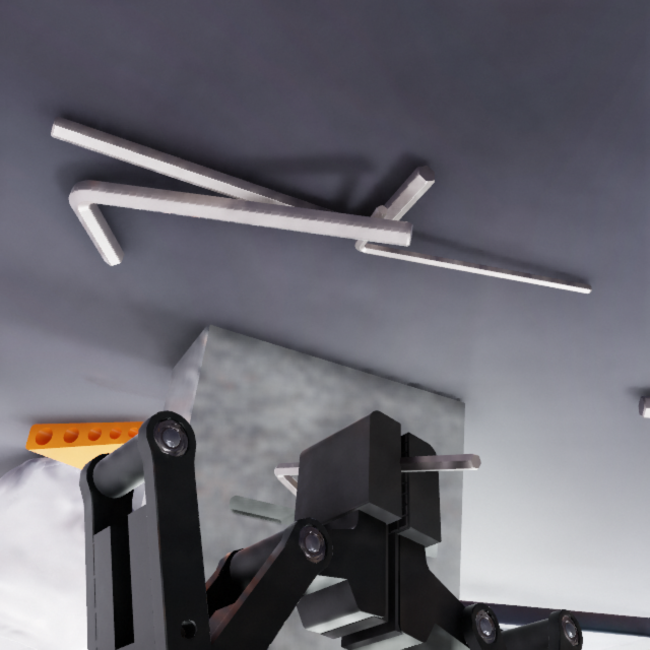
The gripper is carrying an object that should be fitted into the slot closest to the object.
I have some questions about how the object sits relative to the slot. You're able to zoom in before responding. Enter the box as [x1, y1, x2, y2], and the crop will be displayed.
[170, 230, 560, 620]
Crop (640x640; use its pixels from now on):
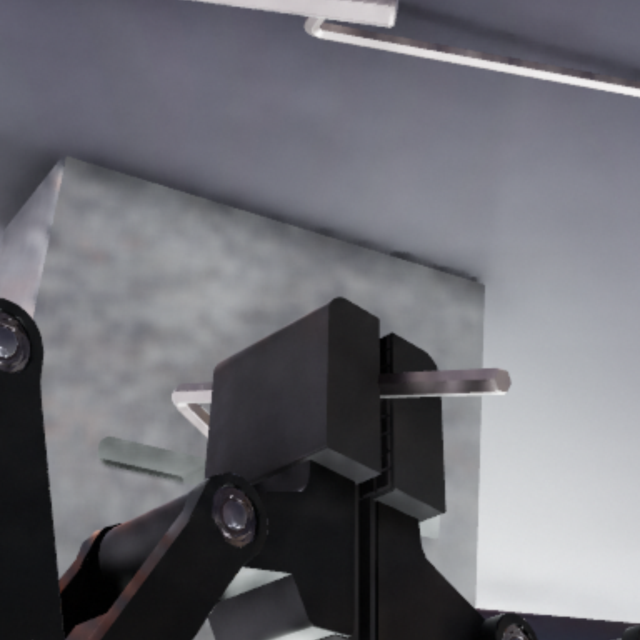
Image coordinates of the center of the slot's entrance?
[158, 462]
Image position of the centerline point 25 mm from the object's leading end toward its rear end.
[336, 431]
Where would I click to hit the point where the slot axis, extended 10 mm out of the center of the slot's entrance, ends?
[184, 449]
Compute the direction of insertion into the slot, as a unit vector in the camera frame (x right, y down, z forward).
[-0.43, 0.38, 0.82]
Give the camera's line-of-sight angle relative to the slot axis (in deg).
24
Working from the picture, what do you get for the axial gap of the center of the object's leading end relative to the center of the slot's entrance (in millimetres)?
25.5
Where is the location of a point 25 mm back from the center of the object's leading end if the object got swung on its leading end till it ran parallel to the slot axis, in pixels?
[297, 386]
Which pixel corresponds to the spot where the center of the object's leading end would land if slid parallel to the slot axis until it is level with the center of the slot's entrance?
[139, 467]
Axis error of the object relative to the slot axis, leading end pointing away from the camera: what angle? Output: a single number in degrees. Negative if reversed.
-6
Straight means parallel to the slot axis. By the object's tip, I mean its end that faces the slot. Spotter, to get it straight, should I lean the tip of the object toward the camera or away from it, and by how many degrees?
Away from the camera, 6°
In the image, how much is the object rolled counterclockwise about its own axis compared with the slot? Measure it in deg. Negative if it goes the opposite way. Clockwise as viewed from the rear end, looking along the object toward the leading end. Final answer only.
-23
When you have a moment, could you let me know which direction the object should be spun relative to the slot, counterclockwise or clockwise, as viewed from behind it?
Counterclockwise
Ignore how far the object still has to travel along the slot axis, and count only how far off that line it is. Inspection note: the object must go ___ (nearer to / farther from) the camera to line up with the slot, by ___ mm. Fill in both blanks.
Farther from, 2.9 mm
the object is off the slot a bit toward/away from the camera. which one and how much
toward, 2.9 mm
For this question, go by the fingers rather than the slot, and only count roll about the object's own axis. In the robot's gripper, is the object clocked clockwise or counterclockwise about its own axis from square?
clockwise
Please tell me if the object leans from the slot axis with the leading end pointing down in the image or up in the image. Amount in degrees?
15 deg up
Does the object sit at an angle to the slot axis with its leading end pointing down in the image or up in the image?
up
